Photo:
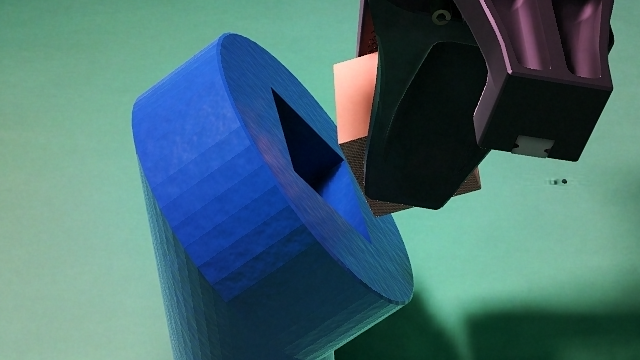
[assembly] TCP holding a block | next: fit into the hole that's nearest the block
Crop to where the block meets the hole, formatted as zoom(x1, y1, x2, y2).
zoom(160, 20, 500, 360)
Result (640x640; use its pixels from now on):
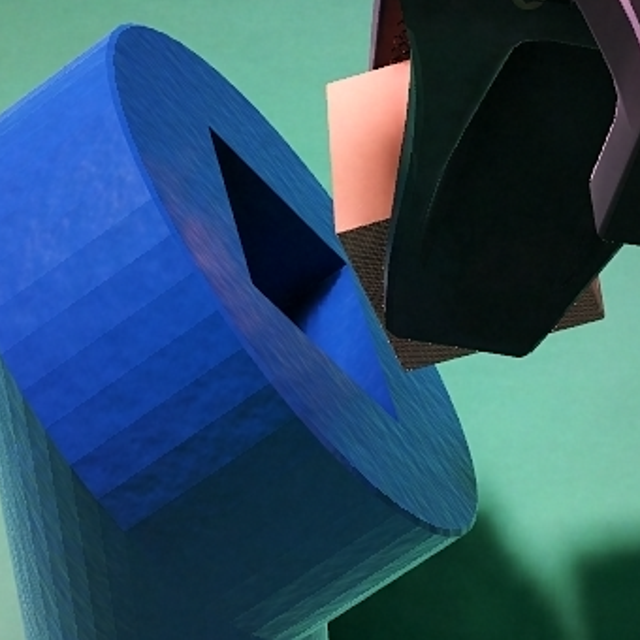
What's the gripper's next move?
Tilt the block's tail end 18° up in the image, pivoting on its leading end. Move the block 3 mm closer to the camera. Then slide it straight in.
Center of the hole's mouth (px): x=302, y=273
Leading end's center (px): x=364, y=228
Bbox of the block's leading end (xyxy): [325, 83, 403, 373]
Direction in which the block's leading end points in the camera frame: [-0.94, 0.26, 0.22]
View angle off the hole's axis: 76°
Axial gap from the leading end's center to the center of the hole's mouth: 10 mm
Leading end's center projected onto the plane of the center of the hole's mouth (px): x=306, y=268
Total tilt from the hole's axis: 18°
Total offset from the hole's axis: 3 mm
